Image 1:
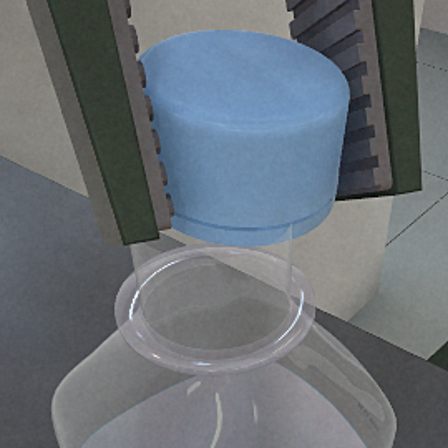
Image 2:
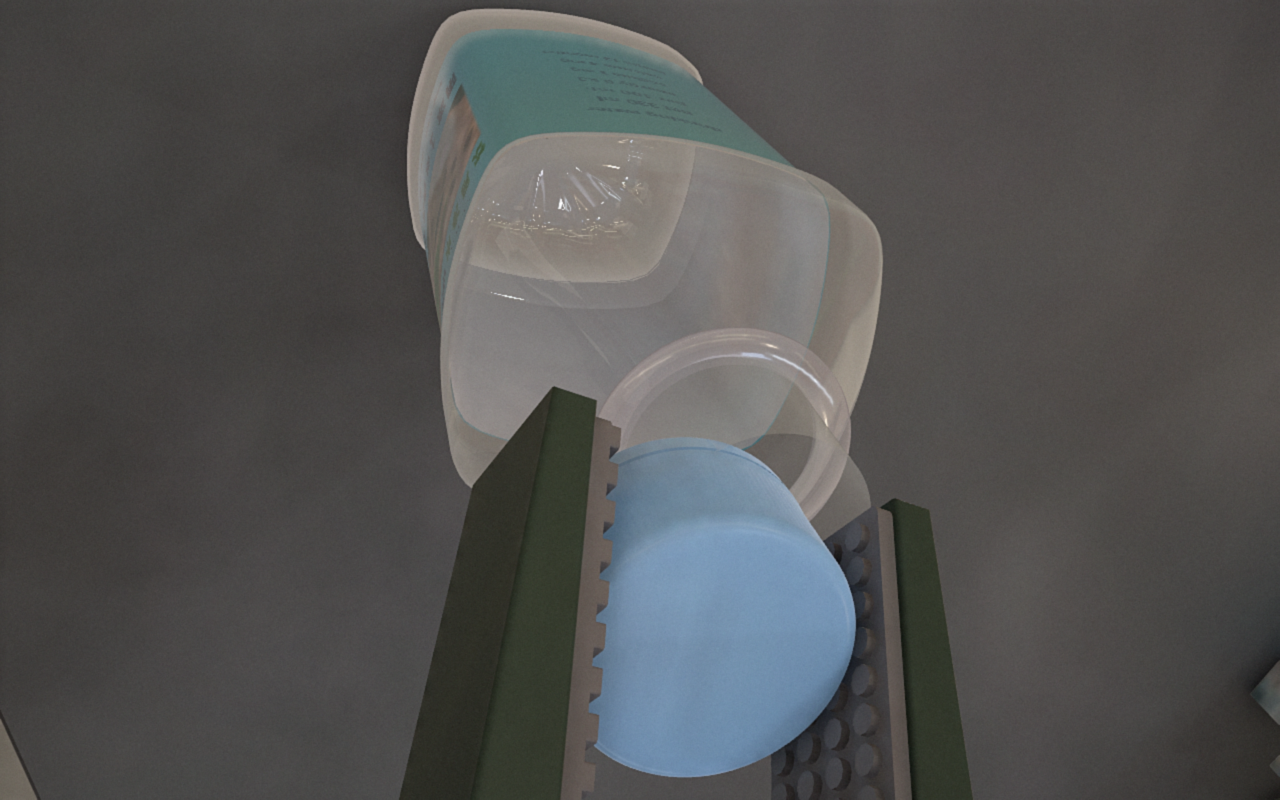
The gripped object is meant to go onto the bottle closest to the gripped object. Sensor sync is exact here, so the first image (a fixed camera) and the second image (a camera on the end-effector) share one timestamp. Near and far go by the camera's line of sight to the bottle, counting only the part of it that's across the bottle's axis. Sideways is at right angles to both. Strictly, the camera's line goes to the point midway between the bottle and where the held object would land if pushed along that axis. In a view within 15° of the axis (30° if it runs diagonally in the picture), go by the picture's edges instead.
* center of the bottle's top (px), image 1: (216, 298)
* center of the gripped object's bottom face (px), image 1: (239, 187)
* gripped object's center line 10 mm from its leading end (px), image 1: (241, 130)
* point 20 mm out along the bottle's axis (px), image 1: (209, 191)
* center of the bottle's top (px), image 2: (722, 455)
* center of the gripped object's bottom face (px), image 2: (668, 562)
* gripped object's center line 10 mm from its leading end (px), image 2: (691, 610)
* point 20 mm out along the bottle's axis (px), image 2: (773, 546)
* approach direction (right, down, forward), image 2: [-0.22, -0.46, 0.86]
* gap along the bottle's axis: 14.7 mm
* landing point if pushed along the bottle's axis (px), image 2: (640, 494)
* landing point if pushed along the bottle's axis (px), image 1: (241, 261)
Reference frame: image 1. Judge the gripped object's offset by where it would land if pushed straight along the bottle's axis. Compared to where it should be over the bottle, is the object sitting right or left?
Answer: right
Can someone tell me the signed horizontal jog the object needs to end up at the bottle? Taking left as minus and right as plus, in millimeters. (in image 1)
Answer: -4.7 mm
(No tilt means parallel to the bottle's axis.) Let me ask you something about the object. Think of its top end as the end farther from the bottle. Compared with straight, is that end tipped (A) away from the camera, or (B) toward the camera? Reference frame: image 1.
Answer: B
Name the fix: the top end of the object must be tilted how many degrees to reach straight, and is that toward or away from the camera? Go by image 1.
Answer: 3.5 degrees away from the camera
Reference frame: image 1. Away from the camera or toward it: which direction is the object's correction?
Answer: Toward the camera.
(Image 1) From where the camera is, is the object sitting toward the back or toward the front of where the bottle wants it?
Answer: back
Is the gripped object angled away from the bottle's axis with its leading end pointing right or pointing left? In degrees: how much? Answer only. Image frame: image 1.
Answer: left, 3.1 degrees
